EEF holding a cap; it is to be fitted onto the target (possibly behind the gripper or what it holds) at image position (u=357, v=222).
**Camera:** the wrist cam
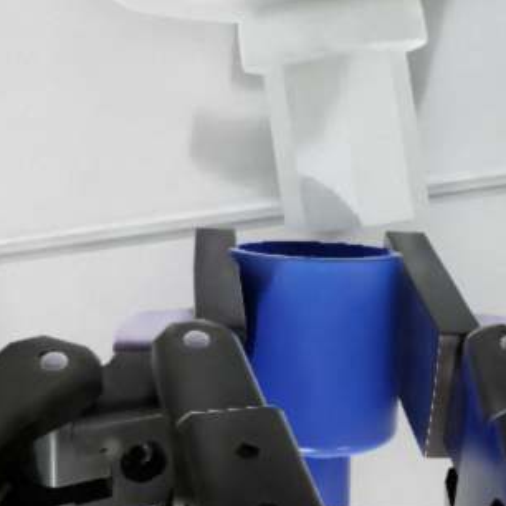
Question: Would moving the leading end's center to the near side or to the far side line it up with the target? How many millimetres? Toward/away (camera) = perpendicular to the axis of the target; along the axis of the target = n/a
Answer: Hard to tell from this view: somewhere between 10.0 mm to the near side and 6.0 mm to the far side. I'd look again from closer, or from another side.
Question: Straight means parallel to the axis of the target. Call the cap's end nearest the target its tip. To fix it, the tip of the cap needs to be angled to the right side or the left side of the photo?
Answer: It needs to be angled to the left side.
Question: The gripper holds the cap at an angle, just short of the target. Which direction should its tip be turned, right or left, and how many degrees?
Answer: Left, 10 degrees
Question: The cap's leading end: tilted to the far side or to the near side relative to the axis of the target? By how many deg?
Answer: 0°
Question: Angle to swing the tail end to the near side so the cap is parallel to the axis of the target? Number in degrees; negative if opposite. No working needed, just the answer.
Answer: 0
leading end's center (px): x=313, y=248
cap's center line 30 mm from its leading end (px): x=310, y=425
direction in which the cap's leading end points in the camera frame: [0.02, -1.00, 0.03]
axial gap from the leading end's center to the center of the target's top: 3.3 mm
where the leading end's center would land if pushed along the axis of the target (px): x=311, y=229
